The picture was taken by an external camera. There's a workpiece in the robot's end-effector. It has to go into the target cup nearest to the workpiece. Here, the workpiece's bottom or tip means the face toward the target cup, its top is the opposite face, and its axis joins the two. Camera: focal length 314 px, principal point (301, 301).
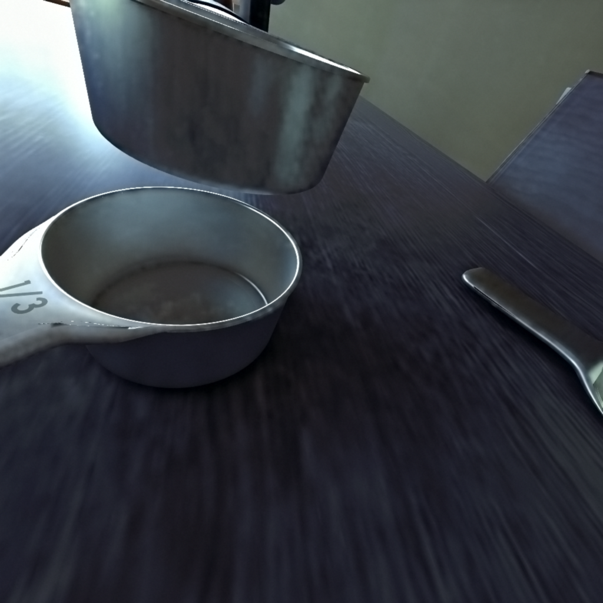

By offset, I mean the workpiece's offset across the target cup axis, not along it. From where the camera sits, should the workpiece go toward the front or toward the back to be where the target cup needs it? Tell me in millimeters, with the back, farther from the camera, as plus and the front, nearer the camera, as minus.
-9.4 mm
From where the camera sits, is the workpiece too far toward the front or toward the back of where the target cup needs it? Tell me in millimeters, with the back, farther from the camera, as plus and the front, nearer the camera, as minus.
+9.4 mm
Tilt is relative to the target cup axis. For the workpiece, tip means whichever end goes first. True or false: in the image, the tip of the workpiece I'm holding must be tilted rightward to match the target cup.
True
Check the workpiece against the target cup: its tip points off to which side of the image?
Left
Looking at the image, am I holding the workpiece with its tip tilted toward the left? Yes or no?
Yes
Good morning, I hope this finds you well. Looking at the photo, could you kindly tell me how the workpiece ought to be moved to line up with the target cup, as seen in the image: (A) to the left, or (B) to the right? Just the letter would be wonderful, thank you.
A
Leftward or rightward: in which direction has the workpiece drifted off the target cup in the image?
Rightward
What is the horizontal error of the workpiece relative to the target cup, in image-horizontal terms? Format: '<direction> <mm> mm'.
right 7.9 mm
